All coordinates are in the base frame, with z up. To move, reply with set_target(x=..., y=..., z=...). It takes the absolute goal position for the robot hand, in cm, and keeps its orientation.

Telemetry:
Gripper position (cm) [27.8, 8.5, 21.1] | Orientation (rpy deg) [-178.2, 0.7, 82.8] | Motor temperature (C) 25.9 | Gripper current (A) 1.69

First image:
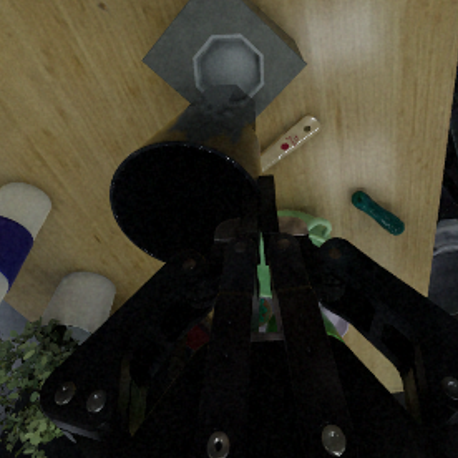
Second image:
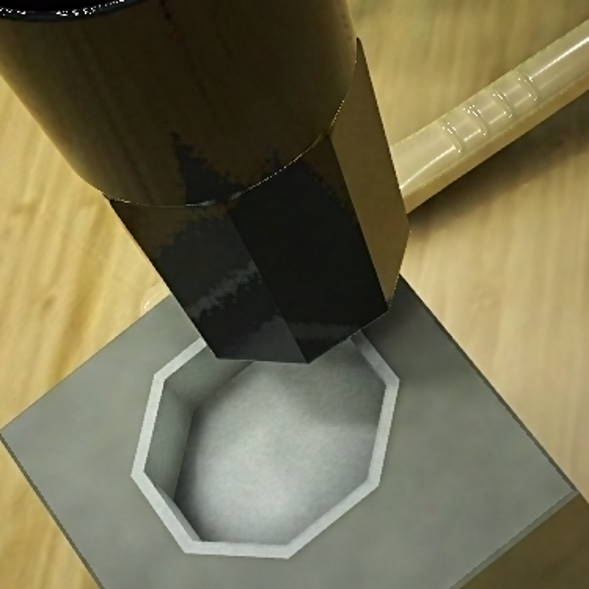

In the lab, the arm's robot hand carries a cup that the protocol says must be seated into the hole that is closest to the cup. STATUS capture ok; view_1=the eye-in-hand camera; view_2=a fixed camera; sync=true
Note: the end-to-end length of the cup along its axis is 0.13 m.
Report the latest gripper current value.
1.69 A
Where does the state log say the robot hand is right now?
[27.8, 8.5, 21.1]
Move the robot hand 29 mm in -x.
set_target(x=24.9, y=8.5, z=21.1)
